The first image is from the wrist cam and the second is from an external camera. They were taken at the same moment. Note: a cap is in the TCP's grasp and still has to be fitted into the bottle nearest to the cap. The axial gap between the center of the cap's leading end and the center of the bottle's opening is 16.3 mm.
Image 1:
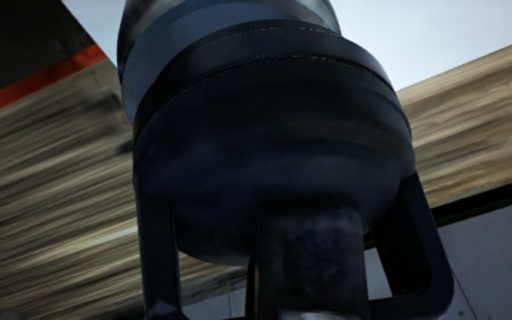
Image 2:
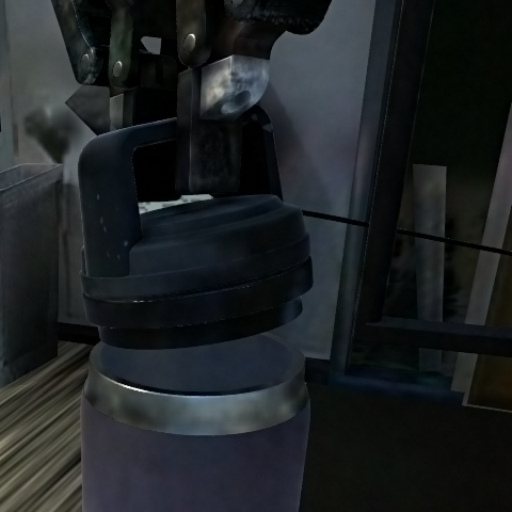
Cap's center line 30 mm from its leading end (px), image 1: (278, 195)
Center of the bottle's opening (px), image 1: (237, 99)
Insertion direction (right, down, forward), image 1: [-0.12, -0.70, 0.70]
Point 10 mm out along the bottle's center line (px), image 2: (194, 329)
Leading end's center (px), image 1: (260, 113)
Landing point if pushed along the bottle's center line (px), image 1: (254, 83)

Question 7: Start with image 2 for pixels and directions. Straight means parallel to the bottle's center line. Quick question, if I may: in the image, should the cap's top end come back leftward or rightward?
It should come back 9° rightward.

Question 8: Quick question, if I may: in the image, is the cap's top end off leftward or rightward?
It is off 9° leftward.

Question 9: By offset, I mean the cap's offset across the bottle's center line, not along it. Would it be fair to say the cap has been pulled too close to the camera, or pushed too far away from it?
pulled

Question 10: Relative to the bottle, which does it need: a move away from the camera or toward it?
away
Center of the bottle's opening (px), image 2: (192, 354)

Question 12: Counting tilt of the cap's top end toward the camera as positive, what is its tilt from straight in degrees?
-5°

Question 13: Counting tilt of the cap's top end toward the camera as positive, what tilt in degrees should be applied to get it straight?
5°
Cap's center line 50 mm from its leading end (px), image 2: (179, 178)
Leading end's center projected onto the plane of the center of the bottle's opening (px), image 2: (194, 362)
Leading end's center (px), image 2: (196, 320)
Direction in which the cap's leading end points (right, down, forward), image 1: [-0.15, -0.81, 0.57]

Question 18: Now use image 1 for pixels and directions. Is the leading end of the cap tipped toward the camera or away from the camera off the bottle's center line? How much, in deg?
Toward, 10 degrees

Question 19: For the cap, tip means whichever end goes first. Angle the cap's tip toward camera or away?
away
